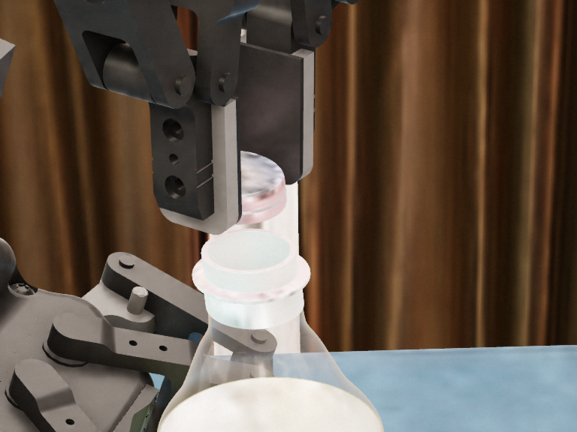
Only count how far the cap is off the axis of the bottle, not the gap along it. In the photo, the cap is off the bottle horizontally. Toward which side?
The left side
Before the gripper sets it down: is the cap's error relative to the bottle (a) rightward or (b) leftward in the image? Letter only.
b
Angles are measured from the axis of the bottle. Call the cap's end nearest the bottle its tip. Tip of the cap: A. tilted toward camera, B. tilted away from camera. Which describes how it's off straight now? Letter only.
B
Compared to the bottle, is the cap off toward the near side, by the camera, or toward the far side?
Toward the far side, 17 mm.
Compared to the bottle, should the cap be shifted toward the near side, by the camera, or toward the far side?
Toward the near side, 17 mm.
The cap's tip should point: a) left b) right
b
